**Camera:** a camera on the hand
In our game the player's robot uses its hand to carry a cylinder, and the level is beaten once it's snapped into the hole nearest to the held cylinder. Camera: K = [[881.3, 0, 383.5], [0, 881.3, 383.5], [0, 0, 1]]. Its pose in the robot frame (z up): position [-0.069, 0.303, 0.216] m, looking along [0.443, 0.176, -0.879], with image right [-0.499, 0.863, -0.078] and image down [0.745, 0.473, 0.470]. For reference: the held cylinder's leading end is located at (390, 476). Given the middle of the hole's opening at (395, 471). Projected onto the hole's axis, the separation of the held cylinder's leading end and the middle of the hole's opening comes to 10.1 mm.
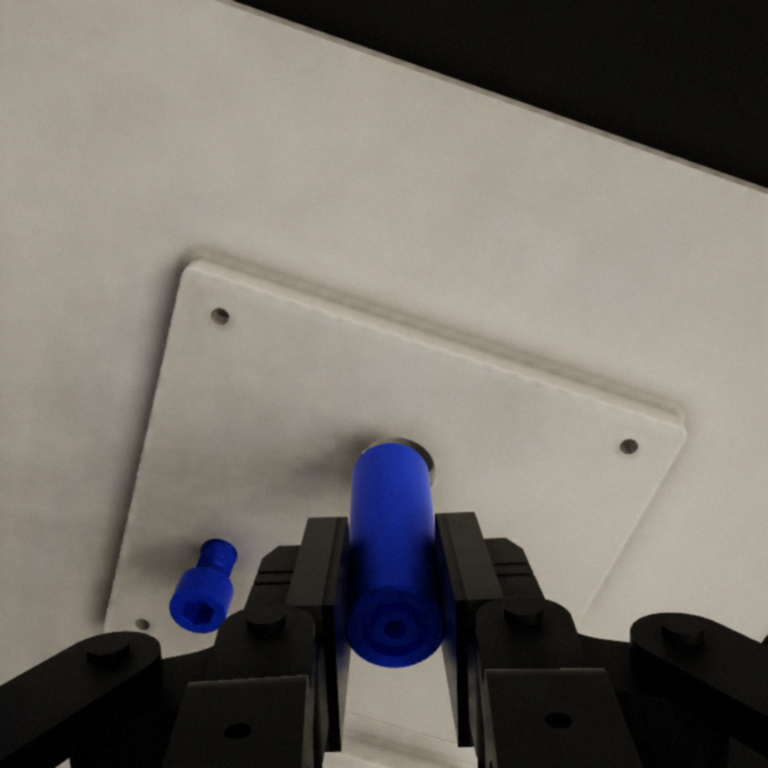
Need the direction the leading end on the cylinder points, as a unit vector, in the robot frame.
[0.12, -0.03, -0.99]
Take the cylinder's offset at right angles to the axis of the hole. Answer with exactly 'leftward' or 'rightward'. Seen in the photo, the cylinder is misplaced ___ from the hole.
leftward
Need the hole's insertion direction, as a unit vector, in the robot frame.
[0.00, 0.00, -1.00]
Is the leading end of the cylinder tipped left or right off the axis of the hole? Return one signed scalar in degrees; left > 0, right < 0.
4
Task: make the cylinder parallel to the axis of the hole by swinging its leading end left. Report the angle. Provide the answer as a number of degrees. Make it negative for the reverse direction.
-4
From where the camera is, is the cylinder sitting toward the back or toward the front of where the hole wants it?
front
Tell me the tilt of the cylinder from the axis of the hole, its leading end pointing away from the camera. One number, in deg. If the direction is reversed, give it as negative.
5
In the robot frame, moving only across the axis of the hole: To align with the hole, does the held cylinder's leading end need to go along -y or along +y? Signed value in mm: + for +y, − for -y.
3.1
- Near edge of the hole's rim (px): (399, 438)
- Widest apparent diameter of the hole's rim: 78 px
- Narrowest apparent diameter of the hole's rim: 64 px
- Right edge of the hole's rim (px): (434, 476)
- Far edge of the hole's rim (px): (391, 502)
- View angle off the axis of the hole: 34°
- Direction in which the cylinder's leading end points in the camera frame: [-0.01, -0.39, 0.92]
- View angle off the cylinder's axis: 29°
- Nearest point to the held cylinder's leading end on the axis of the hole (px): (392, 497)
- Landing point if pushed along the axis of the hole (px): (393, 450)
